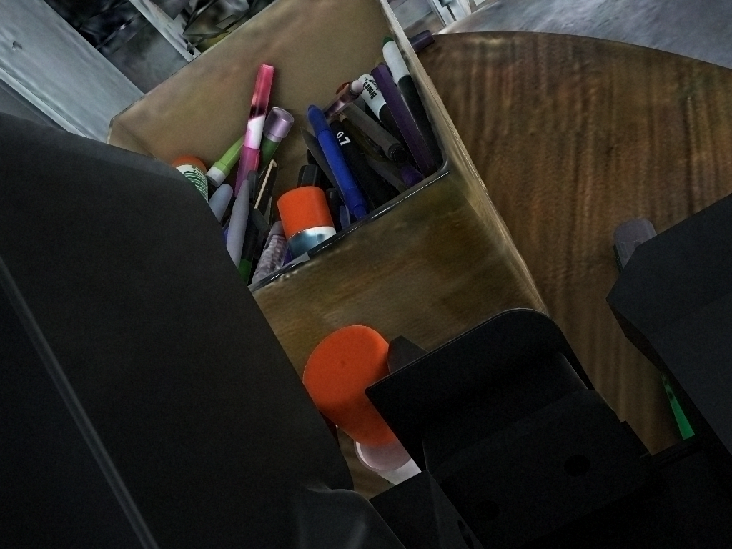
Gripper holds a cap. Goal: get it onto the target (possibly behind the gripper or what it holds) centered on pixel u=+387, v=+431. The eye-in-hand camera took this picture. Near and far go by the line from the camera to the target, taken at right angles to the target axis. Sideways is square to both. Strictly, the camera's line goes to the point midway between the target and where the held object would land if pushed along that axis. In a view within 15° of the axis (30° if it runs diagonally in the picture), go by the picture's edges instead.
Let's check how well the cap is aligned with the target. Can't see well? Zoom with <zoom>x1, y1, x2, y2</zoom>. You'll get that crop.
<zoom>260, 300, 490, 530</zoom>
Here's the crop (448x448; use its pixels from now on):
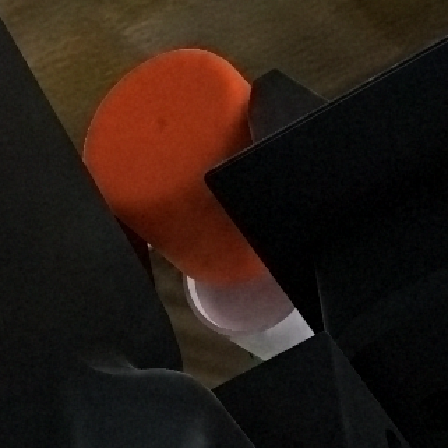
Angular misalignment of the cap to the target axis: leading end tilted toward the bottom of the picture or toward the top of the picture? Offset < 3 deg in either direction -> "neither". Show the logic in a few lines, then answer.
Leading end at (239, 202)
20 mm back along its center line: (169, 136)
If it were straight, that would be at (166, 147)
The difference has a component of 11.3 px toward the top of the picture
At about 7.45 px/mm, that's 11.3 / 7.45 = 1.5 mm
Its rear end leans asin(1.5 / 20) = 4° that way, so its leading end points toward the bottom of the picture
Final answer: Down
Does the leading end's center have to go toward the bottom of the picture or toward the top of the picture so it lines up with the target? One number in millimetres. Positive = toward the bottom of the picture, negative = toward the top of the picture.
+5.5
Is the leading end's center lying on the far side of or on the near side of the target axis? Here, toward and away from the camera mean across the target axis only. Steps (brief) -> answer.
Leading end at (239, 202), target at (249, 256)
Gap along the axis ≈ 3.2 mm
Pushed straight on, it lands at (249, 210)
Its miss has a component of 25.5 px to the far side
Scale that way ≈ 5.56 px/mm
Offset = 25.5 / 5.56 = 4.6 mm
Final answer: Far side
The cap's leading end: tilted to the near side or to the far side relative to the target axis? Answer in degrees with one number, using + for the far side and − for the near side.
-3
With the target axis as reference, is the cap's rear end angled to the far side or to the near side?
Far side
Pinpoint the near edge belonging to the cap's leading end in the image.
(298, 243)
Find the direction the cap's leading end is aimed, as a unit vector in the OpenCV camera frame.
[0.49, 0.59, 0.64]
